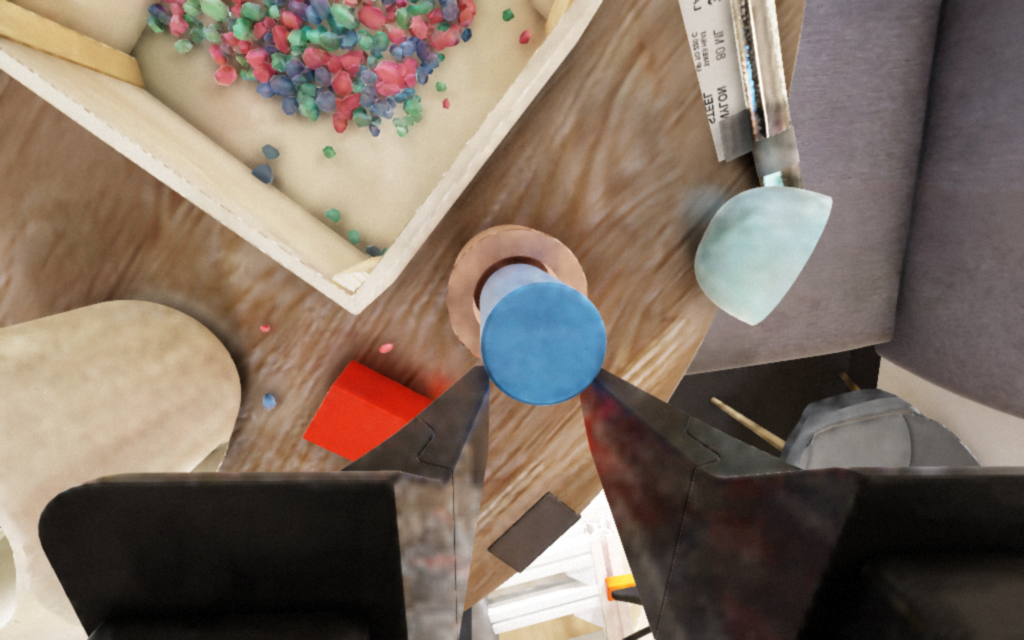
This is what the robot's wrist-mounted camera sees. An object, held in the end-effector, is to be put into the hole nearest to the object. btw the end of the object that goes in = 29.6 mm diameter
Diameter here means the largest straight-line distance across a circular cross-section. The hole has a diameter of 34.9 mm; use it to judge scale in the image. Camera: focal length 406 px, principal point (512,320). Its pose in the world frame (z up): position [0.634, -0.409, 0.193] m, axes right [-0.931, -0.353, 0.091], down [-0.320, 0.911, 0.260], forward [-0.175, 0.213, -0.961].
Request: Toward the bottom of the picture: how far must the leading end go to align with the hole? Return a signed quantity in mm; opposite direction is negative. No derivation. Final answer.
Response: 0
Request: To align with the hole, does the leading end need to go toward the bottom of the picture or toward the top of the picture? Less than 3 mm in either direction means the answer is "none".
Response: none
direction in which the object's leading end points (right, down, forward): [-0.08, -0.20, 0.98]
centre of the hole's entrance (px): (518,301)
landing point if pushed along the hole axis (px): (518,300)
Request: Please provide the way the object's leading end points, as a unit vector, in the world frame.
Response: [-0.03, 0.05, -1.00]
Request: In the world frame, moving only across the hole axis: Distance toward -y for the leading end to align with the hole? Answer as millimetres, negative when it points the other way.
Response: 0
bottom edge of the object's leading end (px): (519,341)
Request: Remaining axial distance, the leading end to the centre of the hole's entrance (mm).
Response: Can't tell exactly from nearly end-on: probably 0 to 16 mm. A look from the side would help.
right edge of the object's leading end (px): (558,302)
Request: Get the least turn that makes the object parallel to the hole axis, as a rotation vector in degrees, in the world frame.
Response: [-3, -2, 0]
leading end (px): (519,303)
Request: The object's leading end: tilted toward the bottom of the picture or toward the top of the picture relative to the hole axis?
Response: down
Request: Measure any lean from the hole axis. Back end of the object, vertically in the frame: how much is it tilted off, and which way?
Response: 3°, up
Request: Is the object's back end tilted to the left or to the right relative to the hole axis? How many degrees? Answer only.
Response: 0°
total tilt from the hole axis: 4°
